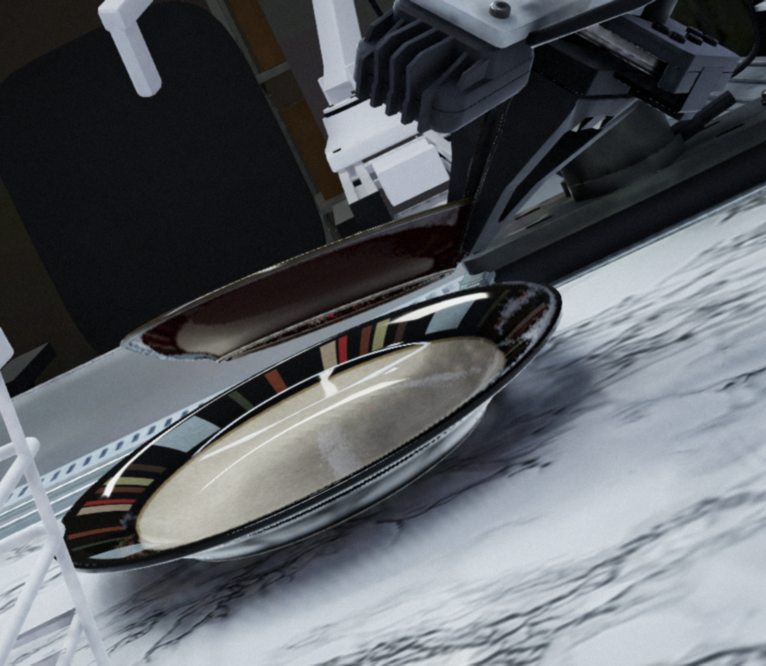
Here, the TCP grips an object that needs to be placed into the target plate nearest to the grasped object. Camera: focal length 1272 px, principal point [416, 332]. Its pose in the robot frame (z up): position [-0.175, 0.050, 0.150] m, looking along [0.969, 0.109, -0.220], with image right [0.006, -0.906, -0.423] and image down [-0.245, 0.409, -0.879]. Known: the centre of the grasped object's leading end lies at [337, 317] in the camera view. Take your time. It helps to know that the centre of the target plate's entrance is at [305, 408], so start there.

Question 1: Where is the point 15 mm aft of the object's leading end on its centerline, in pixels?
[323, 282]

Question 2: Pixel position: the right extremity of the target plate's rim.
[539, 289]

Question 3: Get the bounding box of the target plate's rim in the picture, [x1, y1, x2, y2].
[63, 285, 549, 558]

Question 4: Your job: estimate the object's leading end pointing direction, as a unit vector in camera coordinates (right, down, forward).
[0.36, 0.93, -0.01]

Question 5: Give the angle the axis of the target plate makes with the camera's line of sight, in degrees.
76

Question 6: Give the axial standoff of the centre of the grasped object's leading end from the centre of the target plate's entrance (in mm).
29.6

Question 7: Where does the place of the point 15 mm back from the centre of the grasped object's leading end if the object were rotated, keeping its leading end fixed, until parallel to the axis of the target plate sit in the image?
[320, 283]

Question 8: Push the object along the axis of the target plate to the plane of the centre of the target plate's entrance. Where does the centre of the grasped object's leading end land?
[370, 383]

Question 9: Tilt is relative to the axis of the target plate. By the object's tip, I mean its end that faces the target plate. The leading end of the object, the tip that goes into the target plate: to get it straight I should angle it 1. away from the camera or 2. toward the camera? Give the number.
1

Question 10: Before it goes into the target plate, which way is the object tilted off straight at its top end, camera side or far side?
Far side

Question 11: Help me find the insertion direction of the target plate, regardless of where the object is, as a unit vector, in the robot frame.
[0.00, 0.00, -1.00]

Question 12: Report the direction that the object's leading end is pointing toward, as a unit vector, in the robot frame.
[-0.24, 0.05, -0.97]

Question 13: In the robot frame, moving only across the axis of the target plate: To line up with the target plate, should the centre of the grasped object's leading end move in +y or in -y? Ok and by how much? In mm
29.5 mm +y

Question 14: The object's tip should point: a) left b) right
b

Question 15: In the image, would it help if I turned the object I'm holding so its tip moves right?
Yes

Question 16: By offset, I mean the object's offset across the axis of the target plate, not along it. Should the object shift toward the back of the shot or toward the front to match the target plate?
Toward the back

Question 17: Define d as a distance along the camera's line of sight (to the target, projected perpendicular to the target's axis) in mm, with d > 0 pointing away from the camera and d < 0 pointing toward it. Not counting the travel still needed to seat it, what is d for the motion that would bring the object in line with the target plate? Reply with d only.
12.3

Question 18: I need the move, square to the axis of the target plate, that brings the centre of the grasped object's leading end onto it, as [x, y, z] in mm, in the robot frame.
[6.8, 29.5, 0.0]
